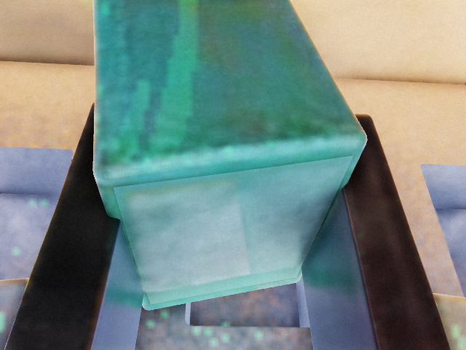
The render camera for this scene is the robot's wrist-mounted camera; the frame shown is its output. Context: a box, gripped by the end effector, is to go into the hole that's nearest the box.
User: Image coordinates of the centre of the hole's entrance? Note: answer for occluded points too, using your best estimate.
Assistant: [253, 230]
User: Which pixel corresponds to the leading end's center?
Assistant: [204, 201]
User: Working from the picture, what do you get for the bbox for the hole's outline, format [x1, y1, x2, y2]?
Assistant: [182, 154, 326, 328]
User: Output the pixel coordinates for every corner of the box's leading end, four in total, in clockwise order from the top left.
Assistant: [129, 137], [246, 124], [300, 284], [142, 315]
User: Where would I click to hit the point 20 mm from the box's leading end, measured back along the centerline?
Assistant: [203, 132]
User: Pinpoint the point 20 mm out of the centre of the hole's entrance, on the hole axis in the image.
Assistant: [264, 182]
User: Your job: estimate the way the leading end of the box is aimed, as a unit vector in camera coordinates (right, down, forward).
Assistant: [-0.06, 0.62, 0.79]
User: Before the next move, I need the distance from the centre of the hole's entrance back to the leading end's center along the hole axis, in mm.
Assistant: 12
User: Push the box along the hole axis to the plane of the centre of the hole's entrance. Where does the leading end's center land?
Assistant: [204, 227]
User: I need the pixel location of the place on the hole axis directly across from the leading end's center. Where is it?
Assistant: [259, 204]
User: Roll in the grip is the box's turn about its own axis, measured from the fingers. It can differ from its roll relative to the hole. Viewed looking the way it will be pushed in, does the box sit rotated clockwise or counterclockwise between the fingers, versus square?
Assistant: counterclockwise
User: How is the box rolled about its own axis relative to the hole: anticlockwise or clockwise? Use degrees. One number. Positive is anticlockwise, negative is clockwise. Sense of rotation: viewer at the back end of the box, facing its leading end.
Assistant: +12.2
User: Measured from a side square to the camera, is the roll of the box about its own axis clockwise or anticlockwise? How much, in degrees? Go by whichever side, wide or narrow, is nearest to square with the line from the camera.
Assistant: 9.5° anticlockwise
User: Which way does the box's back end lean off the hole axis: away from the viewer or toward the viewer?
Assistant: away
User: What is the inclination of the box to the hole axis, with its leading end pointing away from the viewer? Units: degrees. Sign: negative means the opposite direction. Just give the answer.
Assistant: -3.9
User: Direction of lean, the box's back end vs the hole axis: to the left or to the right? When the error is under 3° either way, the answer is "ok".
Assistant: ok
